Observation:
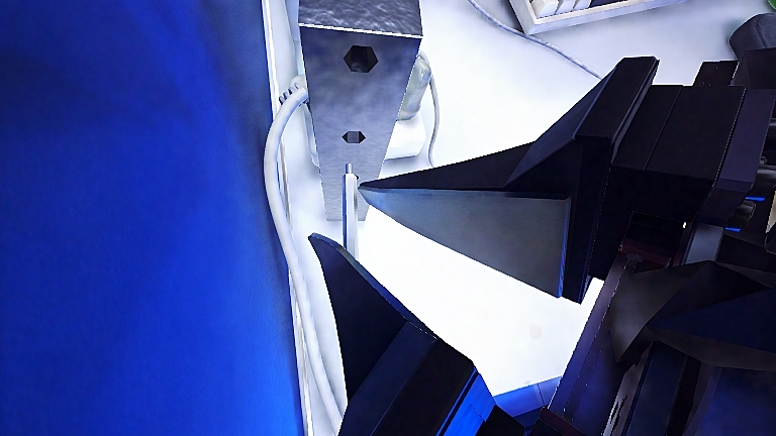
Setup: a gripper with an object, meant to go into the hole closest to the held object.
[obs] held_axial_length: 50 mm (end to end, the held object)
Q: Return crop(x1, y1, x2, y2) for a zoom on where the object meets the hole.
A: crop(290, 100, 440, 250)
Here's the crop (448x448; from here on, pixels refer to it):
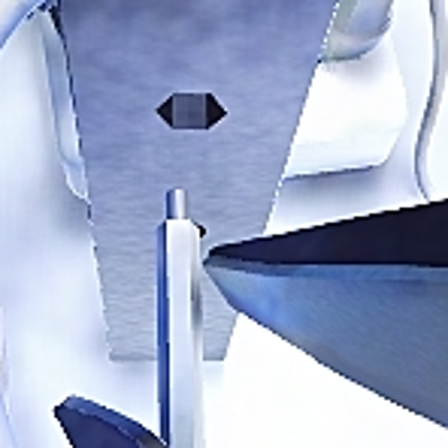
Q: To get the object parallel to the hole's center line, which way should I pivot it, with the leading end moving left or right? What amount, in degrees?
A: 0°
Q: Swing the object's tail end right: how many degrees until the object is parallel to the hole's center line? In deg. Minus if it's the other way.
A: 0
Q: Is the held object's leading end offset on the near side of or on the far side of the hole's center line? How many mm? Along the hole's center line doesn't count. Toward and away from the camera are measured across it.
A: 1.8 mm to the far side
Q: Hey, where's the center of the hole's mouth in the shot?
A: [191, 112]
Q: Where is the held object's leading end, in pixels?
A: [177, 193]
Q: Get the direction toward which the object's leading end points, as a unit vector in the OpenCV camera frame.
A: [-0.06, -0.95, 0.30]
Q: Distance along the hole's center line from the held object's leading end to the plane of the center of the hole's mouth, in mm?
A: 11.0 mm
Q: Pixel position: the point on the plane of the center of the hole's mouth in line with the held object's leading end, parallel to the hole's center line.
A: [175, 119]
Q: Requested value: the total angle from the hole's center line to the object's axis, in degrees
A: 1
